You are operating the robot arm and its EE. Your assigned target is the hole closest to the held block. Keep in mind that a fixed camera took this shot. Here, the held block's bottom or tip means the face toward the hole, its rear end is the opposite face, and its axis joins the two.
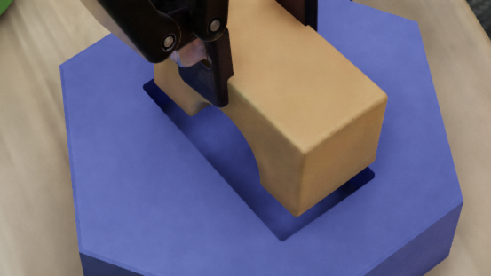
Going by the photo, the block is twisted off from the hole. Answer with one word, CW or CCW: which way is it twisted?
CCW
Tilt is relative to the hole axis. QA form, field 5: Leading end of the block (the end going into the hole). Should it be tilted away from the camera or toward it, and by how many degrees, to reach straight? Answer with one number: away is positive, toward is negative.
4°
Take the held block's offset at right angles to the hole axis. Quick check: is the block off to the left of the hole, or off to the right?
It's off to the right.
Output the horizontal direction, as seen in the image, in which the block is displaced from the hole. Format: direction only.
right
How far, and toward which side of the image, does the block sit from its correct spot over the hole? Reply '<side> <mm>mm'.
right 2mm
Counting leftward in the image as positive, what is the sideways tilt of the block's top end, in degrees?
-2°
